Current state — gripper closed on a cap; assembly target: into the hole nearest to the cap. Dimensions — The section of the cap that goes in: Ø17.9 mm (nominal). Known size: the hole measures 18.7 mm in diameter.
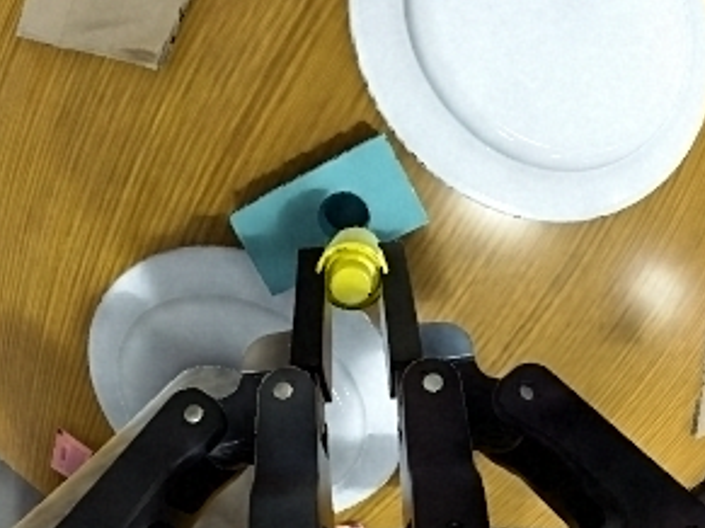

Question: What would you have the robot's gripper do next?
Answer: Shift the cap 6 mm left and 4 mm toward the top of the picture. Then push it straight in.

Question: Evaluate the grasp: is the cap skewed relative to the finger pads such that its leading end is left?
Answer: No

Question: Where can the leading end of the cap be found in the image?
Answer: (355, 251)

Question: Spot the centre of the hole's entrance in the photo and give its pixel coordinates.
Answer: (343, 217)

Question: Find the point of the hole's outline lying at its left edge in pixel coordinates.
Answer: (317, 216)

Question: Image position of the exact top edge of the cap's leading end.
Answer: (355, 226)

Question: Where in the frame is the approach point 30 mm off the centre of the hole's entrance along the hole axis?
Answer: (334, 238)

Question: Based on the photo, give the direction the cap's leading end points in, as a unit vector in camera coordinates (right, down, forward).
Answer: [0.07, -0.16, 0.98]

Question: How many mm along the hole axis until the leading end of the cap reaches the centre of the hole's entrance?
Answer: Can't tell exactly when looking along the axis: about 23 to 40 mm. A look from the side would settle it.

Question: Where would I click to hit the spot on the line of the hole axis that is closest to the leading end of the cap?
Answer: (335, 237)

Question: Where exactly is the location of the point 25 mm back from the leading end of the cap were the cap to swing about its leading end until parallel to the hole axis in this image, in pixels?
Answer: (349, 281)
